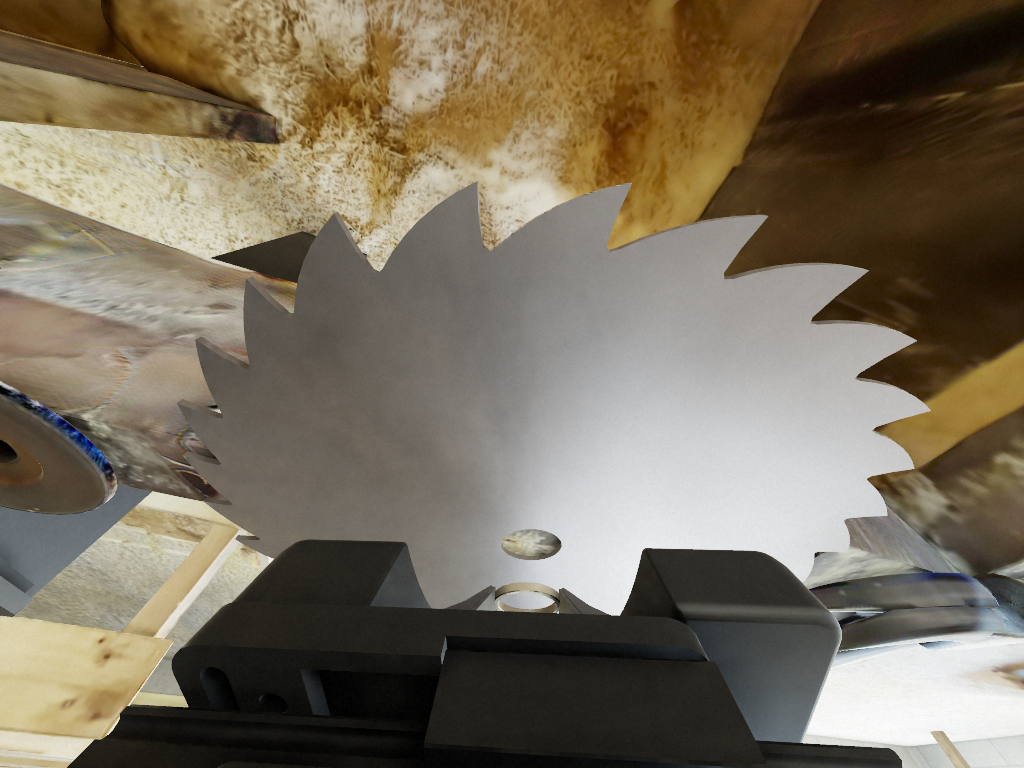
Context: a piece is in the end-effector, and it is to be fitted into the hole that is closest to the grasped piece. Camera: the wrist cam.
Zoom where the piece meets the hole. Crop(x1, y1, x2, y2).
crop(450, 490, 590, 630)
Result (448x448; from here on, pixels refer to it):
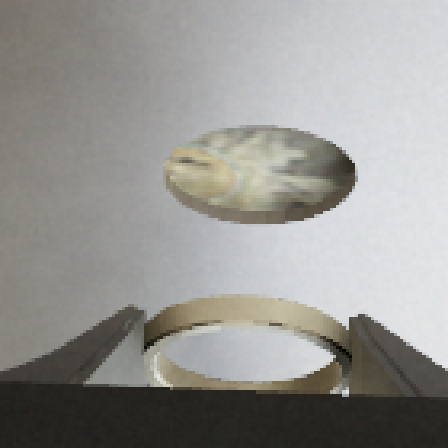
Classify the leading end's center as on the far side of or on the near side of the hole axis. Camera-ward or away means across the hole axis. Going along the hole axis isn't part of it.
far side
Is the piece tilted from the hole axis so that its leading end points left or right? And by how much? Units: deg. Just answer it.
right, 0.9 degrees
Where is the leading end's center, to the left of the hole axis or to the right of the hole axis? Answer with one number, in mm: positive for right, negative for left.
-2.4
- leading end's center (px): (246, 344)
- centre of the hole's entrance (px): (259, 178)
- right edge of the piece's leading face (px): (354, 347)
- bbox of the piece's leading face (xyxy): [140, 294, 354, 388]
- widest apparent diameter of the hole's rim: 194 px
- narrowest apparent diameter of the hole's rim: 99 px
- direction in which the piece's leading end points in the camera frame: [0.04, -0.56, 0.83]
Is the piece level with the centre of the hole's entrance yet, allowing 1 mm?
no
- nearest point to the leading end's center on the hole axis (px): (263, 333)
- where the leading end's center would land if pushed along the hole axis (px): (244, 189)
